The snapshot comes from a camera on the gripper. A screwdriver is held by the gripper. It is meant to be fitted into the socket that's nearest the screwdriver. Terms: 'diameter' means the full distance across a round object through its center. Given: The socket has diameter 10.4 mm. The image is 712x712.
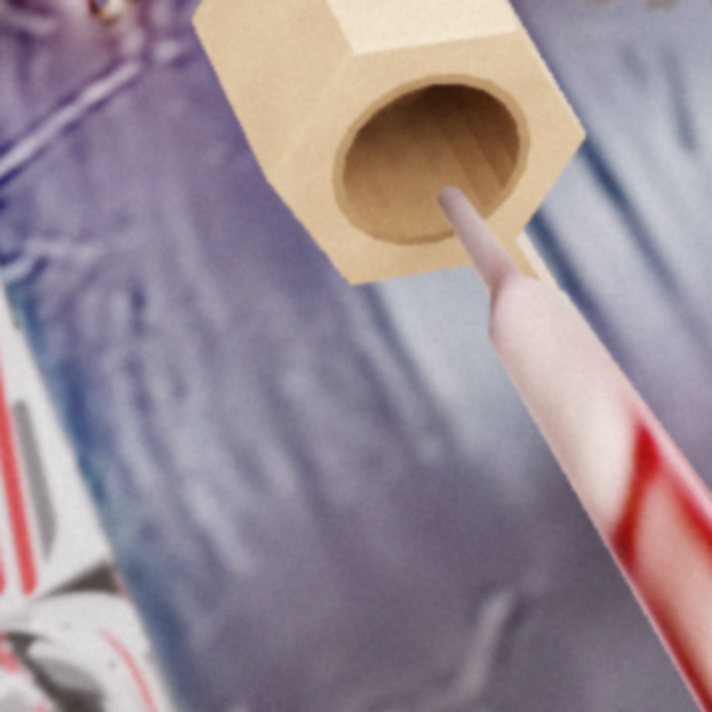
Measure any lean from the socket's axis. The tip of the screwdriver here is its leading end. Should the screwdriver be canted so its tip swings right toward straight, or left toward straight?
Right

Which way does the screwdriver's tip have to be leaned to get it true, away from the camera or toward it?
Away
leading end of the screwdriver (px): (447, 194)
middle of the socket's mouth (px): (432, 161)
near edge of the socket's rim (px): (397, 96)
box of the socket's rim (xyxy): [343, 84, 518, 235]
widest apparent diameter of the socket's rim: 185 px
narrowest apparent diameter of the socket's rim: 142 px
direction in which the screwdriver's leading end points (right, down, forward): [-0.45, -0.71, 0.55]
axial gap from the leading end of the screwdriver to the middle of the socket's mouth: 3.0 mm
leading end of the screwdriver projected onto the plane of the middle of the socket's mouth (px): (430, 161)
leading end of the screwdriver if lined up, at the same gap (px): (449, 193)
